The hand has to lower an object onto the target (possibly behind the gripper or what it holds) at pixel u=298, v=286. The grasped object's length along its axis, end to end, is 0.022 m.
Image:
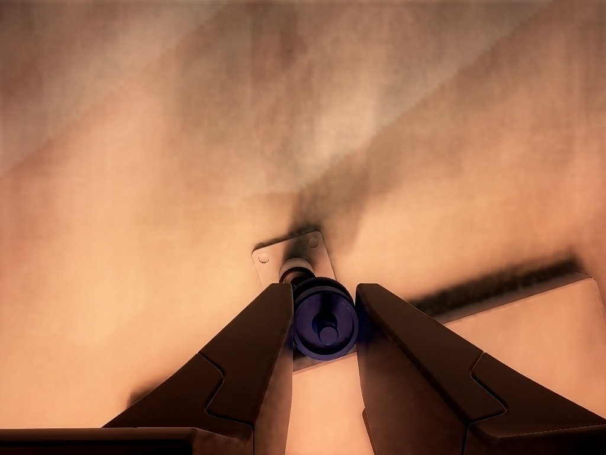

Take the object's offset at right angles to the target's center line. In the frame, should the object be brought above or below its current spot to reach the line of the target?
Above
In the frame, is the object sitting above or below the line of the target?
Below
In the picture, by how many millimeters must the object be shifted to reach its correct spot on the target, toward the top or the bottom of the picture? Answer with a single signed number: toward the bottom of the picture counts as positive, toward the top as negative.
-5.0 mm
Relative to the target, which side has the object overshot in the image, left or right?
Right
